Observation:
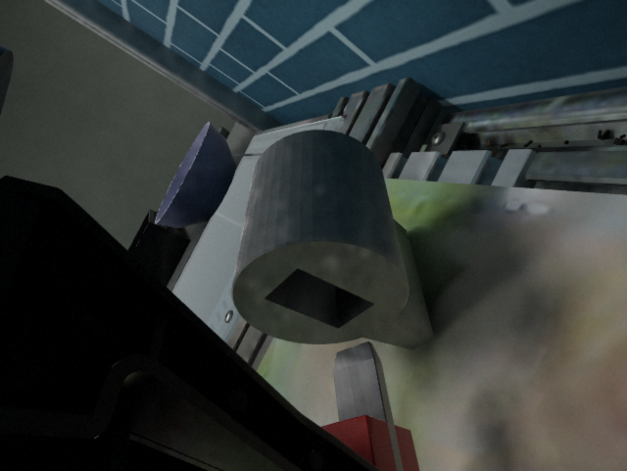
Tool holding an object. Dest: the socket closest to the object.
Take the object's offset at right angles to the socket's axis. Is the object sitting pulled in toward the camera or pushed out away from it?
Pushed out away from the camera, 5.5 mm.
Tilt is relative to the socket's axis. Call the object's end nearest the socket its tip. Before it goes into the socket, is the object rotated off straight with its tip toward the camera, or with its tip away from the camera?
It's rotated with its tip toward the camera.
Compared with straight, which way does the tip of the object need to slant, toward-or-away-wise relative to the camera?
Away from the camera
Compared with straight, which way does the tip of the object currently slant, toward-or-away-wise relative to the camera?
Toward the camera
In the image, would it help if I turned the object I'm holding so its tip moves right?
Yes
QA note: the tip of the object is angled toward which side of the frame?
Left
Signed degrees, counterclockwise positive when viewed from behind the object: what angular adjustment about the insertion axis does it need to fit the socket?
+18
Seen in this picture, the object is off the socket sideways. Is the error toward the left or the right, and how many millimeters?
Toward the right, 8.2 mm
